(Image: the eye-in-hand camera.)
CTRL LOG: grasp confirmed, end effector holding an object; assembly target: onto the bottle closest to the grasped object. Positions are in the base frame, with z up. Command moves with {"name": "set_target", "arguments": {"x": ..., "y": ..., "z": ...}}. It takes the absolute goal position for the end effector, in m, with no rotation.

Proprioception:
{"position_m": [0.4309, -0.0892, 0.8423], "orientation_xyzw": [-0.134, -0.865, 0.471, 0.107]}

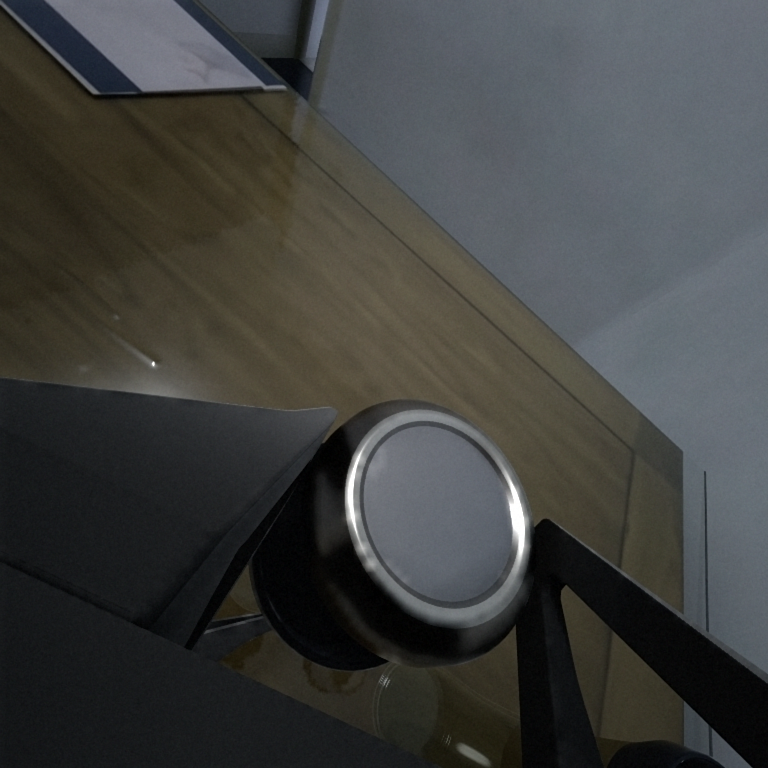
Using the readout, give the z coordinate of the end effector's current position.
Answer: 0.8423 m
